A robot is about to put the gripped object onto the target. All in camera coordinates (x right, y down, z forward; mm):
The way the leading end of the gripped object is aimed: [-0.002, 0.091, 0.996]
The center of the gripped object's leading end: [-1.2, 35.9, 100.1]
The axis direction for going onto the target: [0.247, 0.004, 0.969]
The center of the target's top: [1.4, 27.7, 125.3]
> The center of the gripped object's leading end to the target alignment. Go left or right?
Left
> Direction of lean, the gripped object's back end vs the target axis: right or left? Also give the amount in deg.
Right, 14°
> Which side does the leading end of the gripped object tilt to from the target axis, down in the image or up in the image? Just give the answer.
Down
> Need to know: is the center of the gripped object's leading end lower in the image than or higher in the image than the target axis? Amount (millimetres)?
Lower, 8.4 mm
